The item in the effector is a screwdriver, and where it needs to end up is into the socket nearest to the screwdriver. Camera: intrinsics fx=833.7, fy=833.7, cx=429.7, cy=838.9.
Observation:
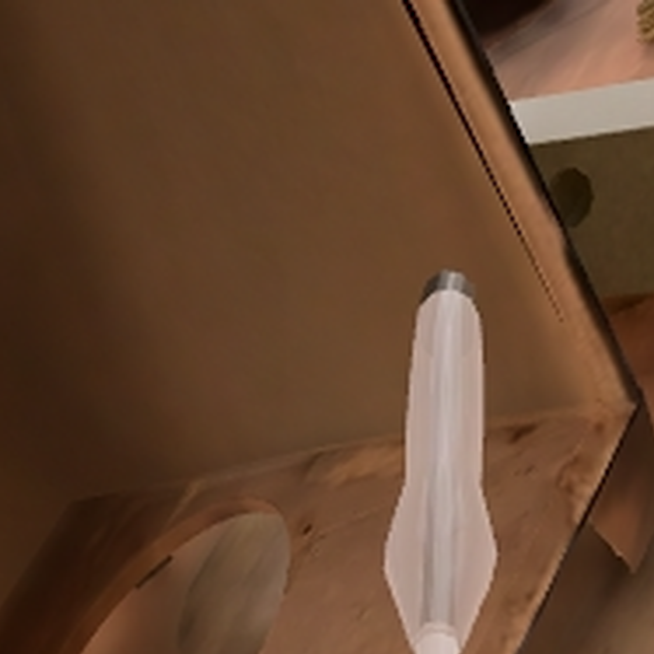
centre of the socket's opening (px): (568, 199)
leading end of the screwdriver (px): (448, 299)
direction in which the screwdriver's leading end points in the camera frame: [0.03, -0.85, 0.53]
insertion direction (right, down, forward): [0.29, -0.76, 0.58]
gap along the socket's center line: 86.8 mm
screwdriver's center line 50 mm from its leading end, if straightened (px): (337, 453)
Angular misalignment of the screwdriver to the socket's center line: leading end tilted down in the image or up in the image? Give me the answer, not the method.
up
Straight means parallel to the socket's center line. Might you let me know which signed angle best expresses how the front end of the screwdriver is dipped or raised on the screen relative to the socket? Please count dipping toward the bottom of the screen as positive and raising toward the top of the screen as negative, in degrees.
-5°
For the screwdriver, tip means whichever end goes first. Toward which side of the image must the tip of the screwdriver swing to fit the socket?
Right
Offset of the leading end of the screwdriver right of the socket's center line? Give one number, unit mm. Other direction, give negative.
-3.4
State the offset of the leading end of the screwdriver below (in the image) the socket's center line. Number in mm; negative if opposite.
-9.4
